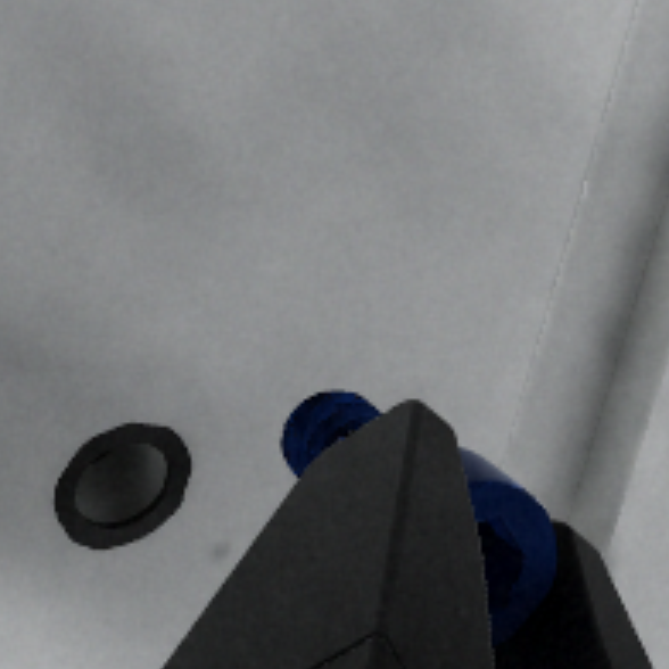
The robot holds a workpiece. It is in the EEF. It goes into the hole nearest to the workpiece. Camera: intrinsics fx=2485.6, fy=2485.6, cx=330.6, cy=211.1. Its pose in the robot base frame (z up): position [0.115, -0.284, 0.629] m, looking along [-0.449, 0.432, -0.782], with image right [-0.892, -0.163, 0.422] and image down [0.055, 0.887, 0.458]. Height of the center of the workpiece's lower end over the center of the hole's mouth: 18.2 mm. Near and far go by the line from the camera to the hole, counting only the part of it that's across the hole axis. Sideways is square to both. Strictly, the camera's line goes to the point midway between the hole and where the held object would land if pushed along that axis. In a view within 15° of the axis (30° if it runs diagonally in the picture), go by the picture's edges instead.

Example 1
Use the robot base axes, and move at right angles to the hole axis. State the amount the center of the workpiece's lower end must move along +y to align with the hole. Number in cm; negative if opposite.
1.55

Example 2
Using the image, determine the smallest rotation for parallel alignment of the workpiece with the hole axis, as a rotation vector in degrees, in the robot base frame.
[-13, -5, 0]

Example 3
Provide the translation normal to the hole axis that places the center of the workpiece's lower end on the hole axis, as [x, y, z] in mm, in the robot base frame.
[8.6, 15.5, 0.0]

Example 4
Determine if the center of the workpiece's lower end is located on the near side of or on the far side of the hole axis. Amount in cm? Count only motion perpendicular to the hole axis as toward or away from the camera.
0.71 cm to the near side

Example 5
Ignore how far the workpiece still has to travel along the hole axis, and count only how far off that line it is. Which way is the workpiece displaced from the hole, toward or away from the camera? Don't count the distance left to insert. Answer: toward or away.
toward

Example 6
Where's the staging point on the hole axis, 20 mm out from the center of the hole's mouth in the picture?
[211, 621]

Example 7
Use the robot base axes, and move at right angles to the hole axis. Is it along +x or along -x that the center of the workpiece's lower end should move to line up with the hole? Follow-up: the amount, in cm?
0.86 cm +x

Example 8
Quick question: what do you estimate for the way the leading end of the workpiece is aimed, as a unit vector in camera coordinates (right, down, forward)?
[-0.37, -0.24, 0.90]

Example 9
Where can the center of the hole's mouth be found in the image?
[123, 486]

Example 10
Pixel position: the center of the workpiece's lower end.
[329, 436]

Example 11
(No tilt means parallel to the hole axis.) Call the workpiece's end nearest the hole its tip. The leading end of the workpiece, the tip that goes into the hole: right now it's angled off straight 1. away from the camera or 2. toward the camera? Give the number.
1

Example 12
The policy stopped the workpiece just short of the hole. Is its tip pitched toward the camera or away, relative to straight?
Its tip is pitched away from the camera.

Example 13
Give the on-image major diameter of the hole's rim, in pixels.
102

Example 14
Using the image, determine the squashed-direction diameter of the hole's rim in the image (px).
77
